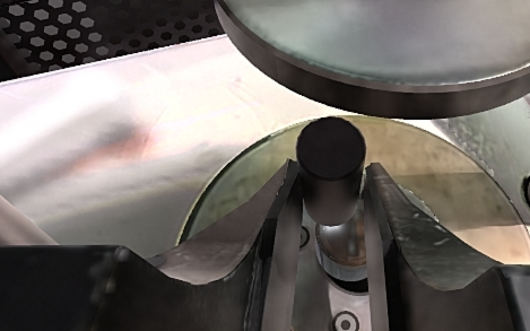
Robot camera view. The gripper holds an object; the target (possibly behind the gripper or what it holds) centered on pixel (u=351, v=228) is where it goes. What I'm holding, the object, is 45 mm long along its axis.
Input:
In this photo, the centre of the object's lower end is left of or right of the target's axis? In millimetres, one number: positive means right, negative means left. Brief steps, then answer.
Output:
Leading end at (331, 200), target at (351, 228)
Gap along the axis ≈ 4.3 mm
Pushed straight on, it lands at (331, 206)
Its miss has a component of 22.3 px left
Scale that way ≈ 2.98 px/mm
Offset = 22.3 / 2.98 = 7.5 mm
=> -7.5
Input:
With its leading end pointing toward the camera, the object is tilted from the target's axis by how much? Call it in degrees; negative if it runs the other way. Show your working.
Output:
Leading end at (331, 200)
30 mm back along its center line: (331, 168)
If it were straight, that would be at (332, 152)
The difference has a component of 14.8 px toward the camera
At about 3.07 px/mm, that's 14.8 / 3.07 = 4.8 mm
Its rear end leans asin(4.8 / 30) = 9° that way, so its leading end points away from the camera
=> -9
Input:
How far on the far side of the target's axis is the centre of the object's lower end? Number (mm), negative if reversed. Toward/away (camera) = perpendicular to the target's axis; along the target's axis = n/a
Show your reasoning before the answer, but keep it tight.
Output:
Leading end at (331, 200), target at (351, 228)
Gap along the axis ≈ 4.3 mm
Pushed straight on, it lands at (331, 206)
Its miss has a component of 20.5 px away from the camera
Scale that way ≈ 2.77 px/mm
Offset = 20.5 / 2.77 = 7.4 mm
=> 7.4
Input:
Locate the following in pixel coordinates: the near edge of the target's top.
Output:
(350, 264)
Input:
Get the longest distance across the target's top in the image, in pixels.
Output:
73 px
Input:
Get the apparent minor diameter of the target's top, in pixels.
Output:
68 px
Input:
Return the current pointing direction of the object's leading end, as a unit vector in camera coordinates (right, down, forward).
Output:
[0.00, 0.46, 0.89]
